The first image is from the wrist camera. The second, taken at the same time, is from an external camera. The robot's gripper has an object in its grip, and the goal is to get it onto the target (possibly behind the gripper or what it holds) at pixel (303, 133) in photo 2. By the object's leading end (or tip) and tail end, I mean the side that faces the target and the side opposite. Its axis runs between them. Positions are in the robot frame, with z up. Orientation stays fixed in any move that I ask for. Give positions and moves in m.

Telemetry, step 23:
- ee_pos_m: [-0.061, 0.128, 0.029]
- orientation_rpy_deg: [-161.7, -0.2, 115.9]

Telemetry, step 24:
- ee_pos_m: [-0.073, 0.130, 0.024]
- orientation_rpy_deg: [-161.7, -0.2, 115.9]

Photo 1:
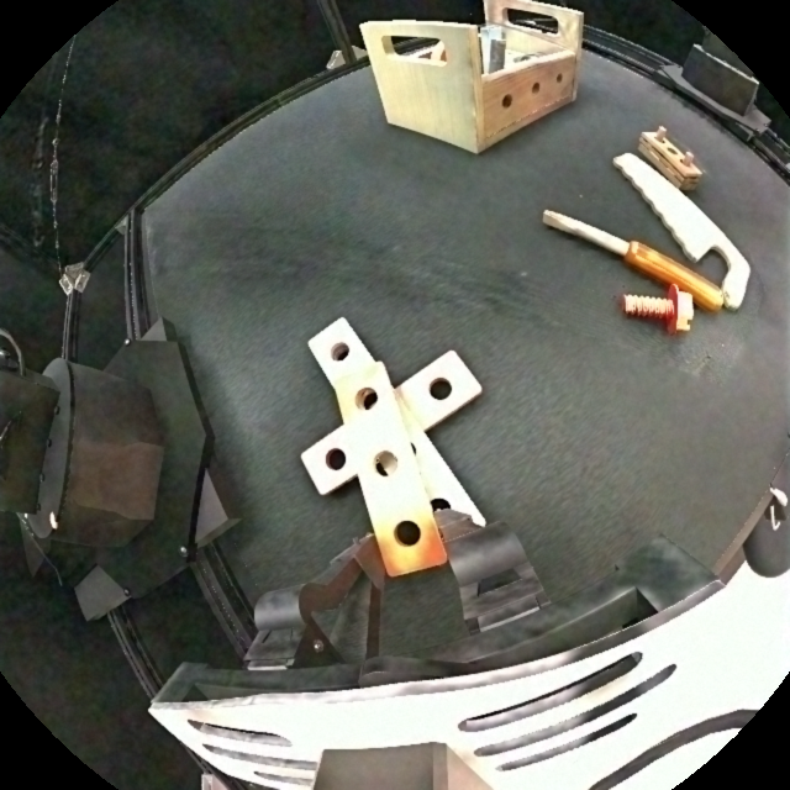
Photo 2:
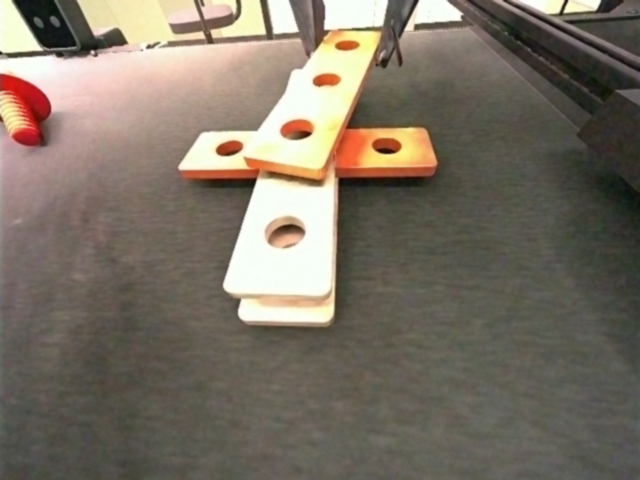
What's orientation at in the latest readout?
[-161.7, -0.2, 115.9]
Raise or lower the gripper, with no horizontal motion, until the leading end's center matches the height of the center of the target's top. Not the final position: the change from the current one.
[0.000, 0.000, -0.008]
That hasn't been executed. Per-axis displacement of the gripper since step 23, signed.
[-0.012, 0.002, -0.005]
